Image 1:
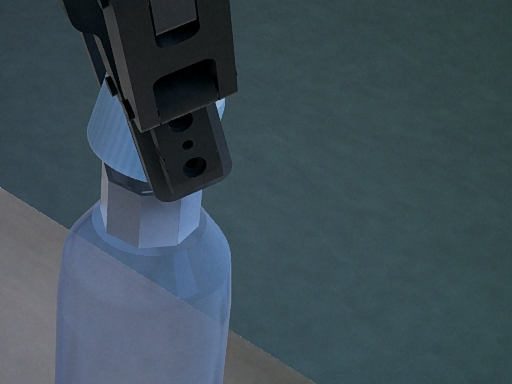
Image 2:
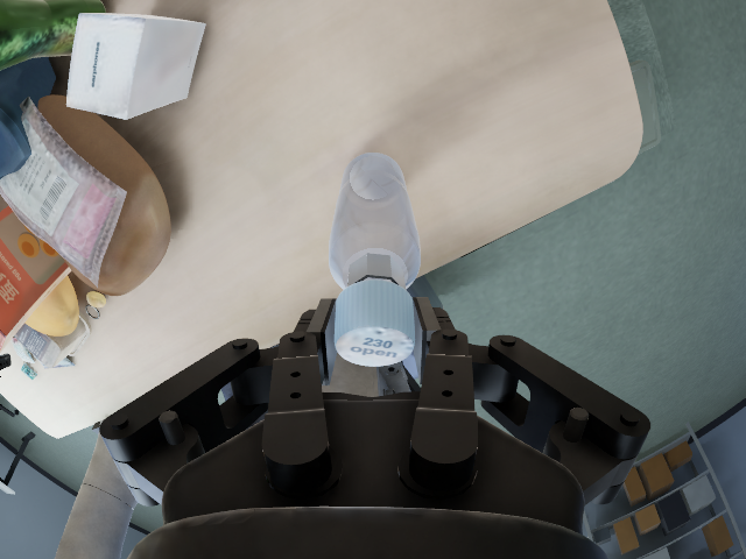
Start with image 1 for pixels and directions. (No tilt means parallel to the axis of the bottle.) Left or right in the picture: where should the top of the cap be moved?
Left
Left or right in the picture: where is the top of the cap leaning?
Right
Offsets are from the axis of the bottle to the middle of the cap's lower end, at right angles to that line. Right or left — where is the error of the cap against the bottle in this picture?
Left
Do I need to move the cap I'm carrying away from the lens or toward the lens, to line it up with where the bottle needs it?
I need to move it away from the lens.
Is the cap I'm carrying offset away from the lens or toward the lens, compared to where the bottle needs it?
It's offset toward the lens.
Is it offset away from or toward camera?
Toward
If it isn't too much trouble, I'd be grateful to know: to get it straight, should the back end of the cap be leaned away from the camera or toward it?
Toward
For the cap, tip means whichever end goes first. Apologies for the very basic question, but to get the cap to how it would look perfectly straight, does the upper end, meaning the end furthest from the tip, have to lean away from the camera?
No
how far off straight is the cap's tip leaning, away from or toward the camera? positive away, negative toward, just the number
-4°
